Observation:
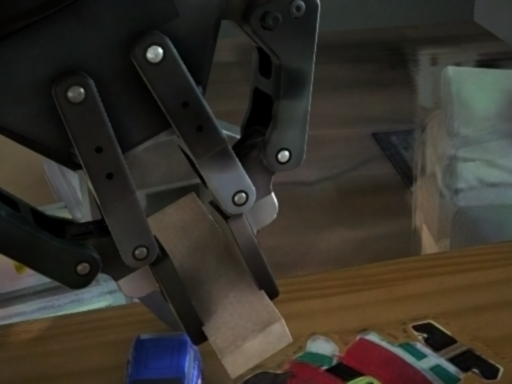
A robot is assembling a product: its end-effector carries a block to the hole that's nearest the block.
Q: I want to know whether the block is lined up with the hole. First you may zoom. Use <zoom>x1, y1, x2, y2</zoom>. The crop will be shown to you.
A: <zoom>70, 144, 310, 384</zoom>
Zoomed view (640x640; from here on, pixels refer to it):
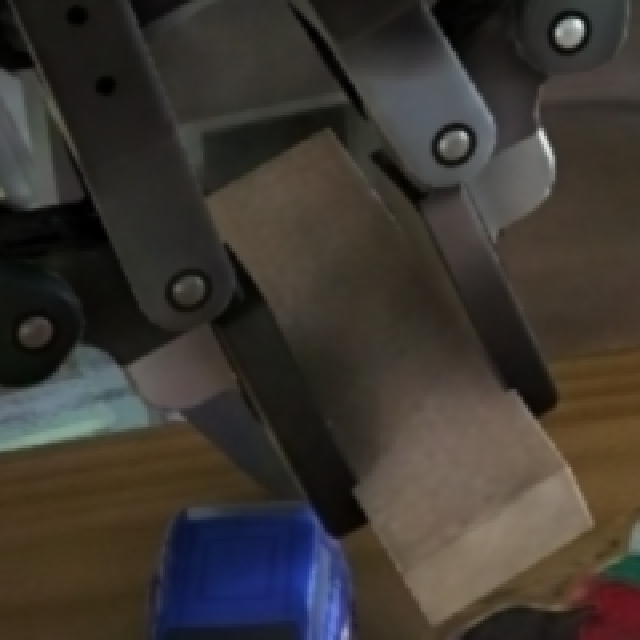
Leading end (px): (272, 196)
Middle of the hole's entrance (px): (290, 163)
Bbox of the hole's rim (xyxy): [200, 97, 376, 230]
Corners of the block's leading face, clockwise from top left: (183, 208), (327, 124), (357, 185), (217, 267)
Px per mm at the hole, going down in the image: 5.8
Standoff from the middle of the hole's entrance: 8.6 mm
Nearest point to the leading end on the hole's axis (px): (307, 186)
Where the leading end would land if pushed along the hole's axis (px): (255, 173)
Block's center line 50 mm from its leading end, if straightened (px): (383, 353)

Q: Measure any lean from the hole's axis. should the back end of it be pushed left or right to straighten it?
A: left

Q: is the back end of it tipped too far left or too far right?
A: right

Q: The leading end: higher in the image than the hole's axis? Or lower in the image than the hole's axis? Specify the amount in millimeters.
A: Lower, 0.7 mm

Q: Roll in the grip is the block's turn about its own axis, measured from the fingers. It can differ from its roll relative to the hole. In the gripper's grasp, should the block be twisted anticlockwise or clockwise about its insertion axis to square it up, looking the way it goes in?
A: Clockwise

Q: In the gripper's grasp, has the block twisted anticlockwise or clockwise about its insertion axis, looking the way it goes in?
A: Anticlockwise

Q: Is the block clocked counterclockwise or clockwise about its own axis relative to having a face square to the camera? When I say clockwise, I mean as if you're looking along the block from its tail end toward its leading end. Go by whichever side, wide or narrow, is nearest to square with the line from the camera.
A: Clockwise

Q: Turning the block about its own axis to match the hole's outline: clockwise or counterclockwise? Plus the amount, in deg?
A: Clockwise, 20.7°

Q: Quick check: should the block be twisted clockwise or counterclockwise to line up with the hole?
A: clockwise

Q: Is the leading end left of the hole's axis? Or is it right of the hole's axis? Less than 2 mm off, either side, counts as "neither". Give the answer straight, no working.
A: Left

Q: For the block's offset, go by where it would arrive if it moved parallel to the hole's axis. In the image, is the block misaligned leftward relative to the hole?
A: Yes

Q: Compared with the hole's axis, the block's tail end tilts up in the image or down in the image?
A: Down

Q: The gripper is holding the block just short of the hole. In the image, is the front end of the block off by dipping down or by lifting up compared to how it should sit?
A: up
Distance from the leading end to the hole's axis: 5.7 mm
